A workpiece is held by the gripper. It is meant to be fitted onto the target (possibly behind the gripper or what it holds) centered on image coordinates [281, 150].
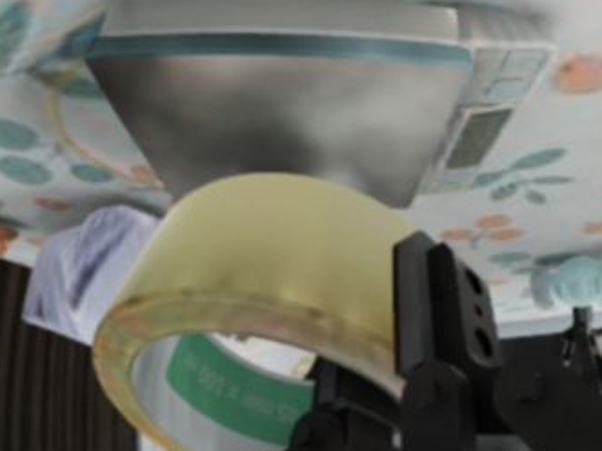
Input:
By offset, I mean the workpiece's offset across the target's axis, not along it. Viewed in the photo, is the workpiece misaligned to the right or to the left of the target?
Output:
Right
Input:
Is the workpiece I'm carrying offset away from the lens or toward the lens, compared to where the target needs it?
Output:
It's offset away from the lens.
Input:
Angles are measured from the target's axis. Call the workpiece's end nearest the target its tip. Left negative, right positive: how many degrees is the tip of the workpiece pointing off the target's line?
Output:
12°
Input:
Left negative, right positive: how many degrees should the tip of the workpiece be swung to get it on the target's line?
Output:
-12°
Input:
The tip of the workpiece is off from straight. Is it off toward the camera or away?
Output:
away
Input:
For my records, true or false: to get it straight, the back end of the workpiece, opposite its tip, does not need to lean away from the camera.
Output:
False
